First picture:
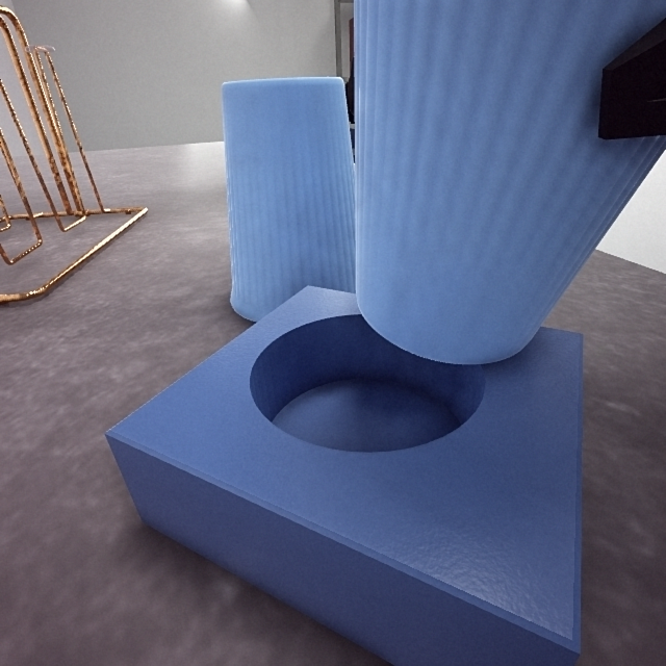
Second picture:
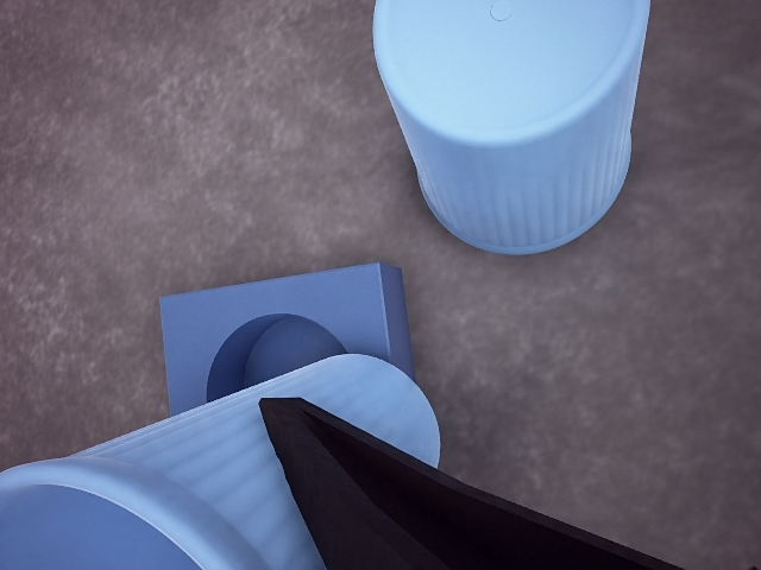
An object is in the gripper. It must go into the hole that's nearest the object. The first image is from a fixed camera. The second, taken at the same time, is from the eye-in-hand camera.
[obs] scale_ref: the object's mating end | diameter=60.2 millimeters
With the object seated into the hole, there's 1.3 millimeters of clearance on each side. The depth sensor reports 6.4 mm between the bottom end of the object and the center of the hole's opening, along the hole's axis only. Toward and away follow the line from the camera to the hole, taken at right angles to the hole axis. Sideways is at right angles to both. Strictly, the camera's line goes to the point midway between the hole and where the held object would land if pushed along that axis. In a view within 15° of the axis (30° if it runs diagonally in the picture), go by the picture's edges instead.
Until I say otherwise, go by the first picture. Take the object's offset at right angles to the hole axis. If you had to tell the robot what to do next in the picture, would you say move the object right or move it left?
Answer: I'd say move it left.
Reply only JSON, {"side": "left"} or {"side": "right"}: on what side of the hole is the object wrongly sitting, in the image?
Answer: {"side": "right"}
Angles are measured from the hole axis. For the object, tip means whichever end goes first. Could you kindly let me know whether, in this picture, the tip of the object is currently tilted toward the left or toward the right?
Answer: The tip is tilted toward the left.
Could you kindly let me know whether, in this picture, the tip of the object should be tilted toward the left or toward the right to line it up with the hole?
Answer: The tip should be tilted toward the right.
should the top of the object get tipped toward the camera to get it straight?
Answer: no
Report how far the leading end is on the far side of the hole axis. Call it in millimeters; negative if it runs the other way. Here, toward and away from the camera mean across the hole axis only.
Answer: 27.2
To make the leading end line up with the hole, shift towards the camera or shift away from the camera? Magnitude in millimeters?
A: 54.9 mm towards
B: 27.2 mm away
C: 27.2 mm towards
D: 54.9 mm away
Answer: C
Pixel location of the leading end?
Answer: (441,305)
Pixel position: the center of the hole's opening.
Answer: (364,366)
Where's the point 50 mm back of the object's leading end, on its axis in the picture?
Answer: (493,135)
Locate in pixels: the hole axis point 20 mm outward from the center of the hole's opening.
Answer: (364,300)
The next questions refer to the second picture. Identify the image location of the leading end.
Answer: (362,431)
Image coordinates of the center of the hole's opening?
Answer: (280,399)
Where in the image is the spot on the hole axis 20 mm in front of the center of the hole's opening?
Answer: (252,409)
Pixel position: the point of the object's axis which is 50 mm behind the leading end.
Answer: (283,513)
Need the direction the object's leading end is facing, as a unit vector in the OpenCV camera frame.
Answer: [0.36, -0.16, 0.92]
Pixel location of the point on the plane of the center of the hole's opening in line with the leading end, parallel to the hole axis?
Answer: (368,426)
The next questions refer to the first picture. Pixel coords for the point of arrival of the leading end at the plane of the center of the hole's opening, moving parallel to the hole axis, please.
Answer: (440,323)
